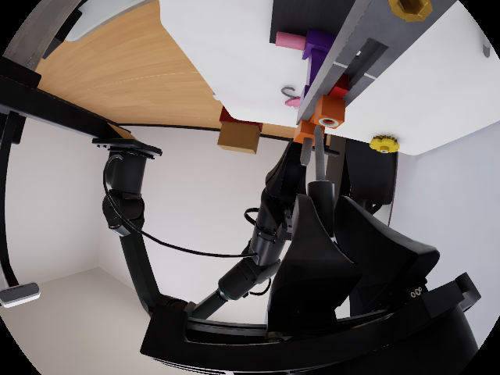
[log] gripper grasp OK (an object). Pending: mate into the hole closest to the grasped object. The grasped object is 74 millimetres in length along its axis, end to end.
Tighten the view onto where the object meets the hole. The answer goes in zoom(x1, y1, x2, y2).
zoom(260, 80, 360, 180)
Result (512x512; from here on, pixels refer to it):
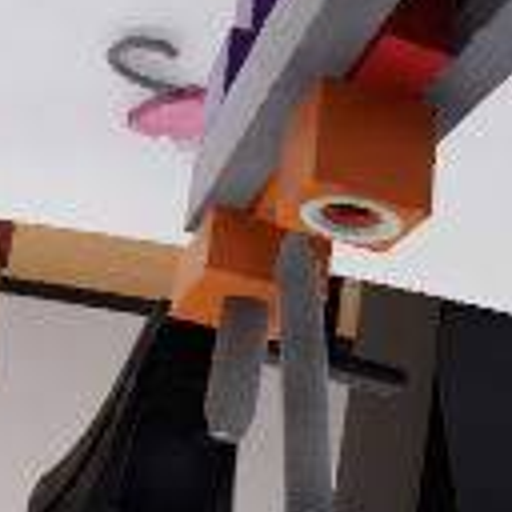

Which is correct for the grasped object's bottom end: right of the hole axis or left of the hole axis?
Left

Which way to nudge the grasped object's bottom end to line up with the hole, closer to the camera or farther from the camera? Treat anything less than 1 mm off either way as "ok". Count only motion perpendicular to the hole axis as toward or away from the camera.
Farther

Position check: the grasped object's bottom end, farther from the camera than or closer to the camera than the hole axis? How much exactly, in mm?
Closer, 8.5 mm

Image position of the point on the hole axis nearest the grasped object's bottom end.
(346,264)

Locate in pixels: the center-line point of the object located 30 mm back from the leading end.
(307,448)

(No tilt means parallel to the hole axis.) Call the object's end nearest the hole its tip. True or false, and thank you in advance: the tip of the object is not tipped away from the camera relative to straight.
False

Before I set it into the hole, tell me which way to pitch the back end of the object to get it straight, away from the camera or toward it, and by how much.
Away from the camera by 5°

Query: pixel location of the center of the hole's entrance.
(350,220)

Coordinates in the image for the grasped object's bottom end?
(294,232)

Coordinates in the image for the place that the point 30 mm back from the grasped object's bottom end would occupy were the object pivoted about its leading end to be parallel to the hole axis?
(263,449)

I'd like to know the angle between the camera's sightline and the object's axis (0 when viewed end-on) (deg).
62°

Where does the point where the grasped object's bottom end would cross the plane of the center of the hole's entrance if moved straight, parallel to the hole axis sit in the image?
(299,187)

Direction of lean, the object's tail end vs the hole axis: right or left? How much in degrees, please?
Right, 11°

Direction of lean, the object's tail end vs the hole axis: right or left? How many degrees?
Right, 11°

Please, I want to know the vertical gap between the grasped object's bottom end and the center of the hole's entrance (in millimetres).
6.9 mm

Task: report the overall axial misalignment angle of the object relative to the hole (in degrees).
12°
